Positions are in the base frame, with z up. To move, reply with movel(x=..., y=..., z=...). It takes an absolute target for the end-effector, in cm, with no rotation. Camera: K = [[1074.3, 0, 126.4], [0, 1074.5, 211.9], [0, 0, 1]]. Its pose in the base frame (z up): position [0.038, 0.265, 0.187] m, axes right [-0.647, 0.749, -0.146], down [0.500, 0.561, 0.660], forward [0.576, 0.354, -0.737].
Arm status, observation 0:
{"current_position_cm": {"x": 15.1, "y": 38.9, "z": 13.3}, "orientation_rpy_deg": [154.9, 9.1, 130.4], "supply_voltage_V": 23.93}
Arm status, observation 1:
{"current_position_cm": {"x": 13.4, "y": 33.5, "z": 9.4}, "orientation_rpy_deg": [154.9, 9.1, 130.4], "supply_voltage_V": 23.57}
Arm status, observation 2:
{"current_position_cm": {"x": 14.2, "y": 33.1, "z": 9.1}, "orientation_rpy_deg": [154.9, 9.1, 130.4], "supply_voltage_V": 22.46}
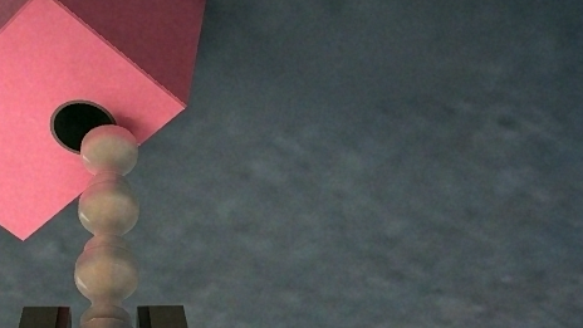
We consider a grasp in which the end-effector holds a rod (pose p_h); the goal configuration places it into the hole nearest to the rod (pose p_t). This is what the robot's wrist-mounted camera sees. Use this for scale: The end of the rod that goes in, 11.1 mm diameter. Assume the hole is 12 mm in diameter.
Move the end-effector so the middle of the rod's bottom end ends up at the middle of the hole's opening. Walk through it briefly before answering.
Now at {"x": 14.2, "y": 33.1, "z": 9.1}
Move by {"x": 0.3, "y": -0.5, "z": -0.4}
x: 14.2 + 0.3 = 14.5
y: 33.1 - 0.5 = 32.6
z: 9.1 - 0.4 = 8.7
Answer: movel(x=14.5, y=32.6, z=8.7)
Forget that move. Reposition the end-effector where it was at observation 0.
movel(x=15.1, y=38.9, z=13.3)
